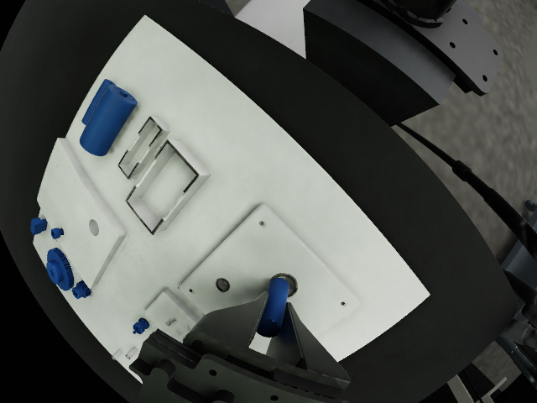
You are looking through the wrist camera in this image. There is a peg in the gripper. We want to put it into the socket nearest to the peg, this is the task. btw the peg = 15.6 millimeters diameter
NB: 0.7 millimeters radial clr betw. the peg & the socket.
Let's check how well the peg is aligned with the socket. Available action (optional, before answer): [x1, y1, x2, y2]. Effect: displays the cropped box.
[230, 230, 330, 330]
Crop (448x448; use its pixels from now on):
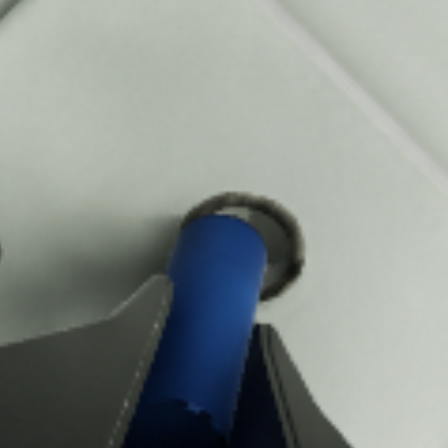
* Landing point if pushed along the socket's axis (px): (222, 246)
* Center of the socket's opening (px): (240, 252)
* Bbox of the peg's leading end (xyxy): [175, 211, 267, 288]
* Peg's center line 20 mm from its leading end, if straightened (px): (204, 312)
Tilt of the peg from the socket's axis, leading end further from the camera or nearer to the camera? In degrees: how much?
3.6 deg nearer
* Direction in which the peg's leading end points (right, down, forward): [0.18, -0.21, 0.96]
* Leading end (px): (221, 251)
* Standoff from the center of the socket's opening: 2 mm
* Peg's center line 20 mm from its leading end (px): (202, 318)
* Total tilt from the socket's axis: 3.6 deg
